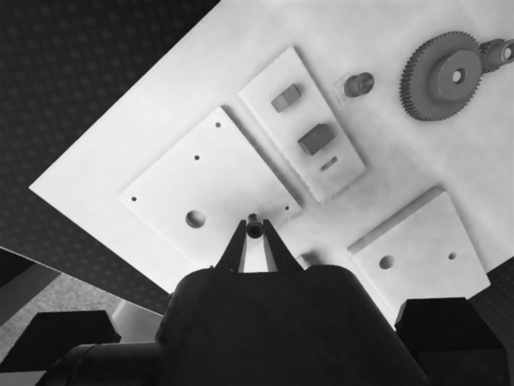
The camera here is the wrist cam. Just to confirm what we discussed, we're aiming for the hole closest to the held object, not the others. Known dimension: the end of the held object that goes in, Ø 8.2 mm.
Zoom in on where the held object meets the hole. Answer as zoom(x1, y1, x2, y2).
zoom(200, 170, 300, 270)
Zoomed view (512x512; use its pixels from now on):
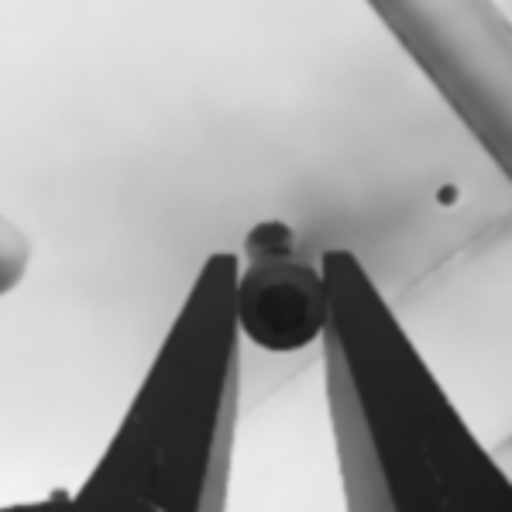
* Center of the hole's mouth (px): (271, 245)
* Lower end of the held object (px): (276, 270)
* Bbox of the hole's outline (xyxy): [245, 222, 296, 268]
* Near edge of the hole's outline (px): (266, 222)
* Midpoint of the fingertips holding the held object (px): (279, 275)
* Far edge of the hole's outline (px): (276, 268)
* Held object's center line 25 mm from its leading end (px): (281, 302)
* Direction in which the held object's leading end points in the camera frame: [-0.04, -0.05, 1.00]
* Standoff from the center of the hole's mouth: 3.5 mm
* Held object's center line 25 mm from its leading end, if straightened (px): (292, 346)
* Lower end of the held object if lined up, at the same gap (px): (273, 254)
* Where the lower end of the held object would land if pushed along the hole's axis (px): (274, 260)
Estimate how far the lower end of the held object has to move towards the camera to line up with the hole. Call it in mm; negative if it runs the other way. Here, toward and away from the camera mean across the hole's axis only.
+3.0
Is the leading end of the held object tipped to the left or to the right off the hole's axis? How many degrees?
Right, 1°
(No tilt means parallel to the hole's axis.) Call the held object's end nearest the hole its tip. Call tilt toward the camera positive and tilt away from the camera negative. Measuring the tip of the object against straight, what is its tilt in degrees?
-16°
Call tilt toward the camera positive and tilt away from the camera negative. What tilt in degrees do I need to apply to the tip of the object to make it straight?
+16°
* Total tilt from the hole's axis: 16°
